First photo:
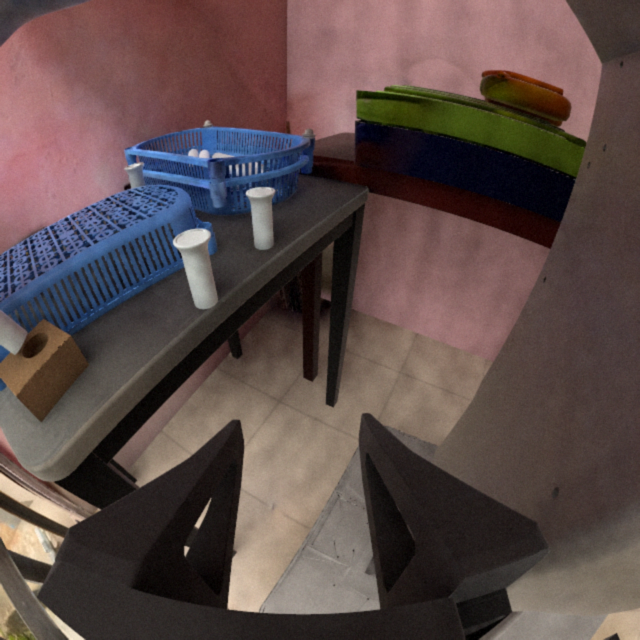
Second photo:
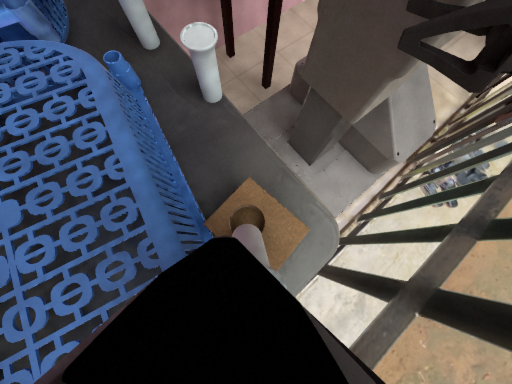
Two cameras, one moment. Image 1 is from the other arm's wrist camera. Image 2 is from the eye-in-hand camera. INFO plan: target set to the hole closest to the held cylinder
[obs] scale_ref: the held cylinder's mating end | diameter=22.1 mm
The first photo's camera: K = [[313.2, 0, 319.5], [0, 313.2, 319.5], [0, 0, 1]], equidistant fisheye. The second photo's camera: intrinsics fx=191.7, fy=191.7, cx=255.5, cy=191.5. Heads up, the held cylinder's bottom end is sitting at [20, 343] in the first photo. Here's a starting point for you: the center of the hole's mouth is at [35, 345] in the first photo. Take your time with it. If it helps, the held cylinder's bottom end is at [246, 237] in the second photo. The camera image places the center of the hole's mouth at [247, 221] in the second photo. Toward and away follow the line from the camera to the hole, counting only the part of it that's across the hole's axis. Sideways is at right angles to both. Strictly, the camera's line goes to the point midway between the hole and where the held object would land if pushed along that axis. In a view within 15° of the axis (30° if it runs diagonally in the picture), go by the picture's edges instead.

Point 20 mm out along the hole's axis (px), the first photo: [22, 326]
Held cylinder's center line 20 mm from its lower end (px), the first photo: [2, 329]
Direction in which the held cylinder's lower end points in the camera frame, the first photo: [0.34, 0.56, 0.75]
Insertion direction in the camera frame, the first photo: [-0.03, 0.74, 0.67]
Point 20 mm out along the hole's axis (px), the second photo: [246, 218]
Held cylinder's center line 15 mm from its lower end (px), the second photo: [247, 246]
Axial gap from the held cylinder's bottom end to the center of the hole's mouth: 6.0 mm
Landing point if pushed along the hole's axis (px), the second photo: [247, 238]
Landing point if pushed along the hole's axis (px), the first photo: [24, 348]
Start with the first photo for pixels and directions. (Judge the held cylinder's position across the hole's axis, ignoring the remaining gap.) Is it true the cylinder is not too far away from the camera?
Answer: No
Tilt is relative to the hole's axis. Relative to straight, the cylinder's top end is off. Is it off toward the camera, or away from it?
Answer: away
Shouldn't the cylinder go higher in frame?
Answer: Yes
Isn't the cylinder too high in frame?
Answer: No
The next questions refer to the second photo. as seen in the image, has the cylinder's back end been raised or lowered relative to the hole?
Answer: it's been lowered.
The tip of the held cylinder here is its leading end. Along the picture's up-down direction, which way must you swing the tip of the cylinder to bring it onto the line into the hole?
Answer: Downward
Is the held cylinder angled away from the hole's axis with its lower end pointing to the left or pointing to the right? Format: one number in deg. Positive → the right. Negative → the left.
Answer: -2
